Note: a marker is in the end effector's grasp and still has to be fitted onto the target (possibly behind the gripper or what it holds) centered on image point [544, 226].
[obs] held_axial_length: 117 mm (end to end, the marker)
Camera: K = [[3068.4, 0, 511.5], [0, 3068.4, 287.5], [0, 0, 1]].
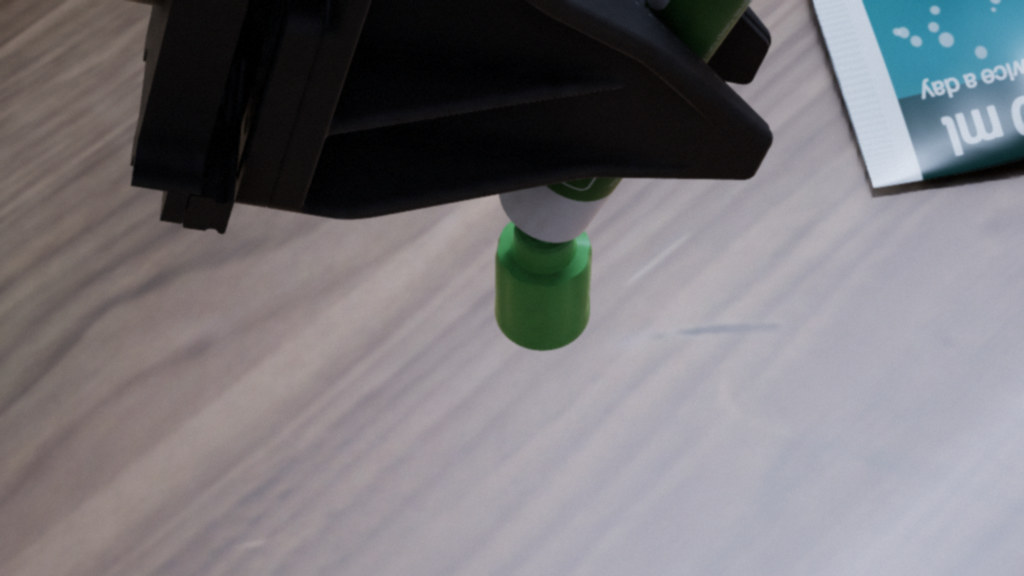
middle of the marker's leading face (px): (544, 201)
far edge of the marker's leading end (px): (545, 161)
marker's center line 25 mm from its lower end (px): (598, 122)
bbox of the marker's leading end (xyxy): [497, 159, 590, 244]
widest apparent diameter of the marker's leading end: 100 px
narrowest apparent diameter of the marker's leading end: 76 px
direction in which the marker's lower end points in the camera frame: [-0.35, 0.50, 0.79]
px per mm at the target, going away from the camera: 4.7
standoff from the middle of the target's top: 7.7 mm
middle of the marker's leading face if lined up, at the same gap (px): (545, 201)
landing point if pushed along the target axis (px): (543, 227)
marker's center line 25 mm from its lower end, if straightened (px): (546, 115)

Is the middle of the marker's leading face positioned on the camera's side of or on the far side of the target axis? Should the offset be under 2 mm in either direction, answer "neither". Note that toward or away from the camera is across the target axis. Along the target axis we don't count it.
neither

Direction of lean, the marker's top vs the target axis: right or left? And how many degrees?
20 degrees right
